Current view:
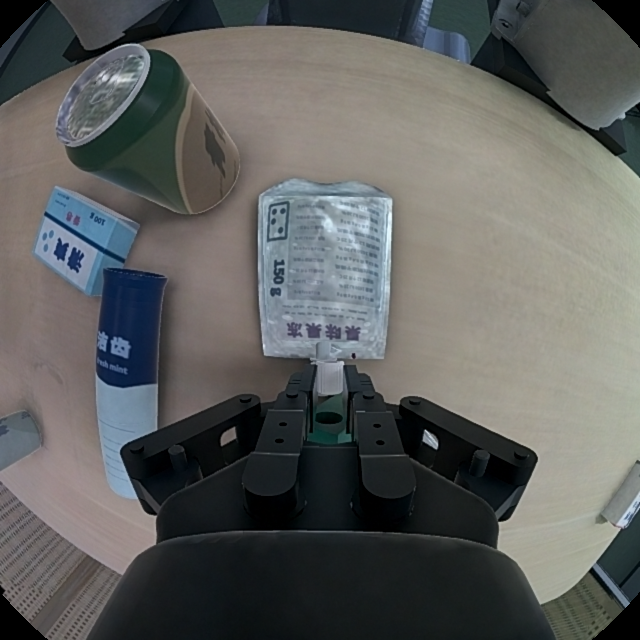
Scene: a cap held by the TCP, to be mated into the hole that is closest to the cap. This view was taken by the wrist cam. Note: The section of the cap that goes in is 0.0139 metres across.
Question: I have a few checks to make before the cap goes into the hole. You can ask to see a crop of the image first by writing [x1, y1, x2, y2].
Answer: [300, 340, 410, 450]
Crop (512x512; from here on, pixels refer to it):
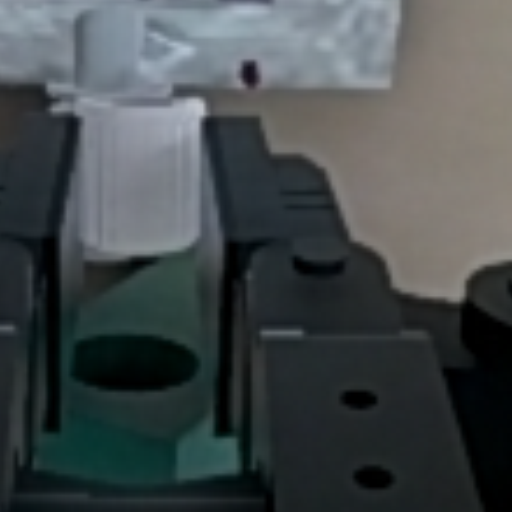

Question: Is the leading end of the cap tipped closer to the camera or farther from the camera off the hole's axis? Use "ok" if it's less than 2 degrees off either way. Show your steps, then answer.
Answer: If it were straight, the cap would be seen about 69° from end-on
It's seen about 79° from end-on
Its back end leans 79 - 69 = 10° farther from the camera, so its leading end points closer to the camera
Answer: Closer

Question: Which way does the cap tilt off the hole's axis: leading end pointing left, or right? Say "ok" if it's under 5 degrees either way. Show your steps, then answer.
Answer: Leading end at (138, 245)
10 mm back along its center line: (139, 161)
If it were straight, that would be at (141, 164)
The difference has a component of 1.9 px left
At about 8.68 px/mm, that's 1.9 / 8.68 = 0.2 mm
Its back end leans asin(0.2 / 10) = 1° that way, so its leading end points right
Answer: ok

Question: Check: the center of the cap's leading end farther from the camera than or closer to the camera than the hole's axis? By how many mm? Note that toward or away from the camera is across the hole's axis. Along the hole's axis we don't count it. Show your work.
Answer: Leading end at (138, 245), hole at (130, 361)
Gap along the axis ≈ 13.5 mm
Pushed straight in, it lands at (133, 349)
Its miss has a component of 12.6 px farther from the camera
Scale that way ≈ 3.56 px/mm
Offset = 12.6 / 3.56 = 3.5 mm
Answer: Farther, 3.5 mm
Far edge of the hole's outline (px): (132, 332)
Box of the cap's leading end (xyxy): [78, 234, 198, 257]
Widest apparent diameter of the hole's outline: 140 px
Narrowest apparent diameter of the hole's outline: 60 px
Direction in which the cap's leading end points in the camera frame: [-0.01, 1.00, -0.06]
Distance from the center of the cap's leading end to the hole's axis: 3.6 mm
